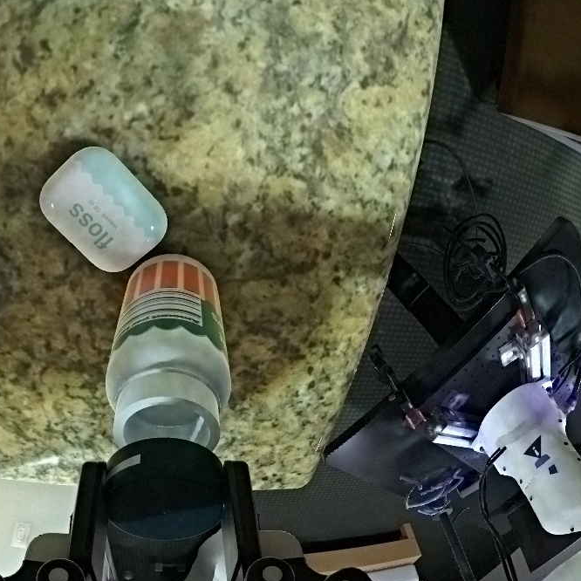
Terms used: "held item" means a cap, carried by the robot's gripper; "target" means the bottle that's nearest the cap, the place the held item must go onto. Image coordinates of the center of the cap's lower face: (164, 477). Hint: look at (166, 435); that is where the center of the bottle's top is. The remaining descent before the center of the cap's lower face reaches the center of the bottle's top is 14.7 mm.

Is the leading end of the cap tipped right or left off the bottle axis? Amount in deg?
1° left
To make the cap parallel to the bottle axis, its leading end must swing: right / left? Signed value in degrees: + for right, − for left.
+1
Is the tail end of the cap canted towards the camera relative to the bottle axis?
Yes
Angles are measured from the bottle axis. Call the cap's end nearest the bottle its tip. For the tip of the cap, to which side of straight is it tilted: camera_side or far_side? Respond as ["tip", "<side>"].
["tip", "far_side"]
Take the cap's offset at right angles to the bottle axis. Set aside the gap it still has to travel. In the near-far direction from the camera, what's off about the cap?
It's too far from the camera.
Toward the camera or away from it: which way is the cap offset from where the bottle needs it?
Away
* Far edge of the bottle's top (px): (165, 468)
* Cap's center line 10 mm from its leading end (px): (164, 500)
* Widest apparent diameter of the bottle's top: 107 px
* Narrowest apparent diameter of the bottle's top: 70 px
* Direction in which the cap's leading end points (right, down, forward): [-0.06, -0.54, 0.84]
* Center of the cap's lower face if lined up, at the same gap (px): (166, 468)
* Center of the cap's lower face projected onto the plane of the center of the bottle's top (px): (165, 444)
